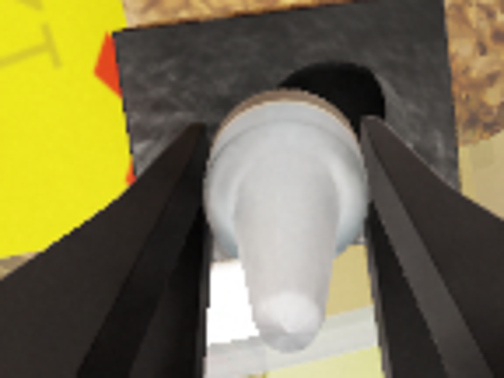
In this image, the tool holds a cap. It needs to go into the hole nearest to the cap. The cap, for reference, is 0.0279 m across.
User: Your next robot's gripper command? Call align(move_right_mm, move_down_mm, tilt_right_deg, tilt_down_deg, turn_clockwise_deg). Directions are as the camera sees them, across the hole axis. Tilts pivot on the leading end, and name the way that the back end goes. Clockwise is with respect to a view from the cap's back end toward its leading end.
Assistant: align(9.3, -3.9, 0, -4, 0)
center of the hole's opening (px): (333,136)
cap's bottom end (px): (285,160)
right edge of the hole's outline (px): (408,135)
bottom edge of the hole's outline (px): (332,208)
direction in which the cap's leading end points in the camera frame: [-0.03, -0.12, 0.99]
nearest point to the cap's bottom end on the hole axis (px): (335,140)
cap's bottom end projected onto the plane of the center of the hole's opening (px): (285,156)
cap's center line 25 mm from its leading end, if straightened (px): (287,201)
